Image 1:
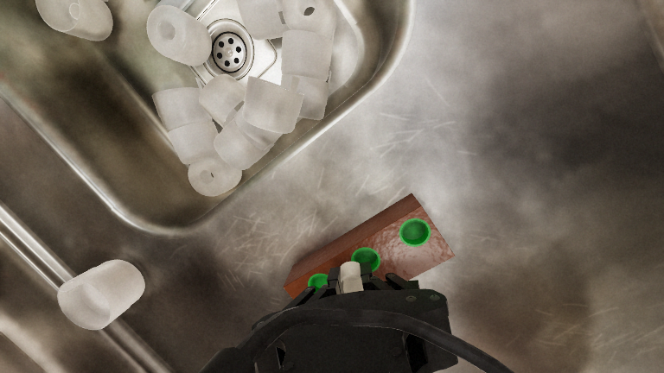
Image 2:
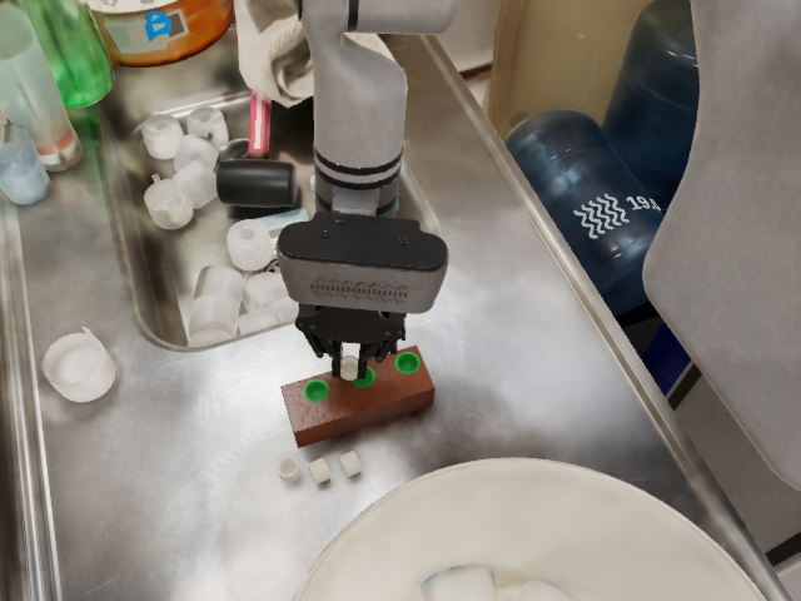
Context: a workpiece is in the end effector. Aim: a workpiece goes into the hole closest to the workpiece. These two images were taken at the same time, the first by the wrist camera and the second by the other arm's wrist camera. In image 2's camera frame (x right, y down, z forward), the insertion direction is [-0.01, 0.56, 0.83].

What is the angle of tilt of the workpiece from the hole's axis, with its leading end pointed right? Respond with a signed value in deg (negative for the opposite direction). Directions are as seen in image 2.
-2
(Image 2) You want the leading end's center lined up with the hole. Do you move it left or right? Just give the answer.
right
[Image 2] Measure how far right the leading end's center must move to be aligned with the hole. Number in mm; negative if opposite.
10.8
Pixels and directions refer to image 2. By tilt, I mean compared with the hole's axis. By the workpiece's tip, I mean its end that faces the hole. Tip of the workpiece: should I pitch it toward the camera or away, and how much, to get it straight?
Toward, 10°
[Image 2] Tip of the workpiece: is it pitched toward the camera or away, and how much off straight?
Away, 10°
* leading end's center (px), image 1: [351, 270]
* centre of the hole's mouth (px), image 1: [365, 260]
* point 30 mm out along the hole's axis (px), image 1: [366, 285]
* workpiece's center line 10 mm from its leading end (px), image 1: [352, 280]
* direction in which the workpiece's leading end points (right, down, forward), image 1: [0.02, -0.39, 0.92]
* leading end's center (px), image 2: [349, 370]
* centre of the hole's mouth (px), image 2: [362, 376]
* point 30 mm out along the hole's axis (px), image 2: [361, 360]
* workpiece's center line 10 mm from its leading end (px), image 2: [349, 366]
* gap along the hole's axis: 10.4 mm
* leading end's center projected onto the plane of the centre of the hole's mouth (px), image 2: [350, 376]
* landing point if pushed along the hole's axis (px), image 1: [351, 262]
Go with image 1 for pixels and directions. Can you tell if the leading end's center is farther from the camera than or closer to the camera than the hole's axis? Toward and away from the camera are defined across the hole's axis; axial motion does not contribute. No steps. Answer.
farther
